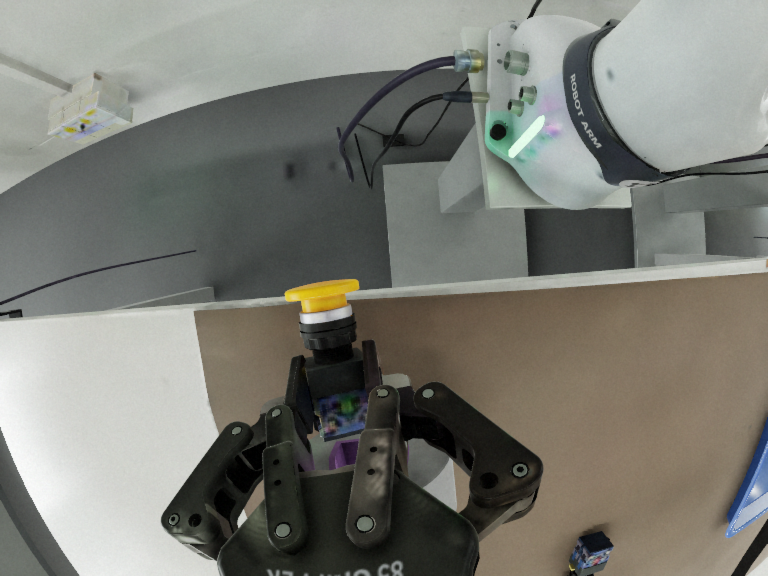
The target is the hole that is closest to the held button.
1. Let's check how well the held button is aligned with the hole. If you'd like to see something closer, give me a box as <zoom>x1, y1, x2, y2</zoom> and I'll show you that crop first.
<zoom>210, 210, 520, 520</zoom>
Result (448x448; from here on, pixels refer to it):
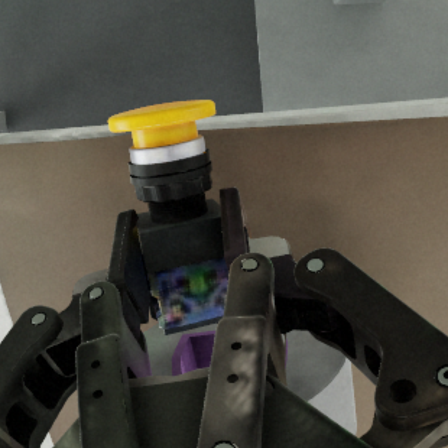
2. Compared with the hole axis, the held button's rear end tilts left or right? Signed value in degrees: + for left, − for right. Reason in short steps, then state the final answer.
Leading end at (198, 310)
50 mm back along its center line: (173, 184)
If it were straight, that would be at (171, 185)
The difference has a component of 2.5 px right
At about 2.83 px/mm, that's 2.5 / 2.83 = 0.9 mm
Its rear end leans asin(0.9 / 50) = 1° that way, so its leading end points left
=> -1
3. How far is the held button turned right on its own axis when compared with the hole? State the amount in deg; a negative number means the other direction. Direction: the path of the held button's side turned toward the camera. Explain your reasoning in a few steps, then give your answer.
Across its leading end, its midline runs from (153, 320) to (242, 299)
Matched to the hole, that would run from (154, 315) to (244, 304)
So it's rolled about 16° right
=> 16
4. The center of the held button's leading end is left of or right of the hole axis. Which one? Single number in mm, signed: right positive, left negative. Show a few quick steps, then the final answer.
Leading end at (198, 310), hole at (229, 351)
Gap along the axis ≈ 20.8 mm
Pushed straight in, it lands at (209, 355)
Its miss has a component of 20.3 px left
Scale that way ≈ 2.54 px/mm
Offset = 20.3 / 2.54 = 8.0 mm
=> -8.0
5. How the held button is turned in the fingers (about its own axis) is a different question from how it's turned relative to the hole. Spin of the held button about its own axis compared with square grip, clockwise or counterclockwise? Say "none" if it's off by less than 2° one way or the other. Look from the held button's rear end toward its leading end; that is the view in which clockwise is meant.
counterclockwise
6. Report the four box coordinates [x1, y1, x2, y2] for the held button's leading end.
[149, 286, 253, 337]
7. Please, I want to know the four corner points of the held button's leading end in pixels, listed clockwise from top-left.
(149, 306), (232, 286), (253, 313), (158, 337)
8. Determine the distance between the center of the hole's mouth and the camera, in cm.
20.4 cm
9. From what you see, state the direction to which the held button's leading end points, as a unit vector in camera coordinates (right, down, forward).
[0.15, 0.99, 0.08]
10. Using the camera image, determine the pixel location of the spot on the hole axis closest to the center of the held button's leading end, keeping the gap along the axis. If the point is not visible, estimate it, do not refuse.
(219, 306)
